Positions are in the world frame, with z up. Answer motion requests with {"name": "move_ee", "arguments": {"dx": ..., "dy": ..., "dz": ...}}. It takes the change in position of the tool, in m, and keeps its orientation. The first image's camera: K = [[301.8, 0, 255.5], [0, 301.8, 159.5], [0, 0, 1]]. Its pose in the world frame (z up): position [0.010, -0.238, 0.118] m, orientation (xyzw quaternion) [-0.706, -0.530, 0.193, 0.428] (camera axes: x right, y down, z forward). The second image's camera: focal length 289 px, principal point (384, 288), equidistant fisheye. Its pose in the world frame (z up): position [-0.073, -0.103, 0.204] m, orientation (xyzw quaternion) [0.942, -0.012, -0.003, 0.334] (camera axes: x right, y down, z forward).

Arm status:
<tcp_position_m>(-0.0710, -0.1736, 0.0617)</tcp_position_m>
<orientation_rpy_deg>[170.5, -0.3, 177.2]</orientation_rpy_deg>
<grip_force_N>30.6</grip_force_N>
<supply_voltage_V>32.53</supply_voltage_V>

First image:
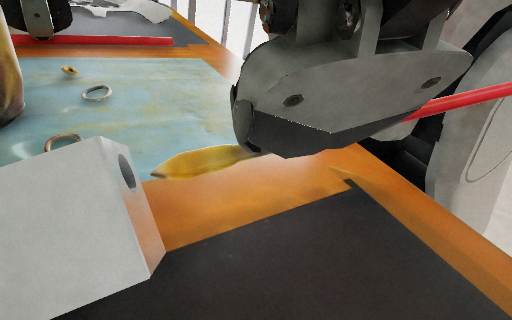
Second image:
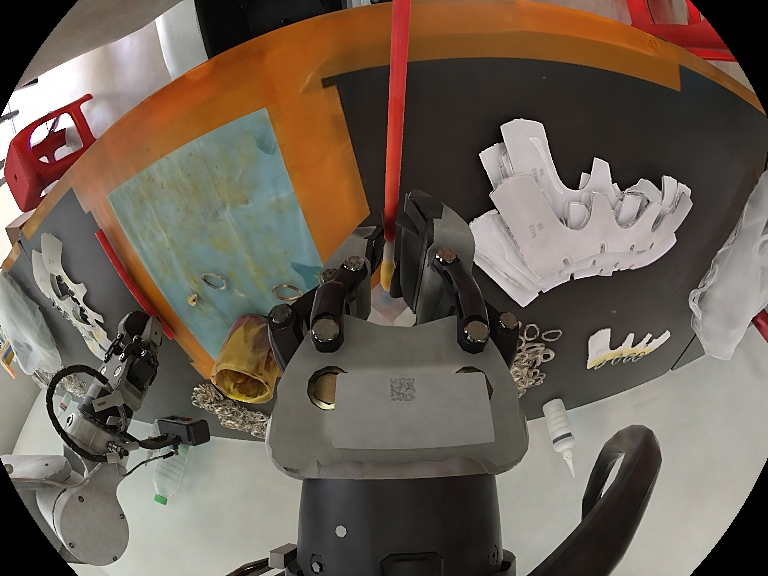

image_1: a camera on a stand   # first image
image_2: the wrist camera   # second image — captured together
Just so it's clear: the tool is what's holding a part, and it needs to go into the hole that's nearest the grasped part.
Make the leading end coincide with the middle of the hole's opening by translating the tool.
{"name": "move_ee", "arguments": {"dx": -0.0004, "dy": -0.0067, "dz": 0.0011}}

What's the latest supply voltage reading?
32.53 V
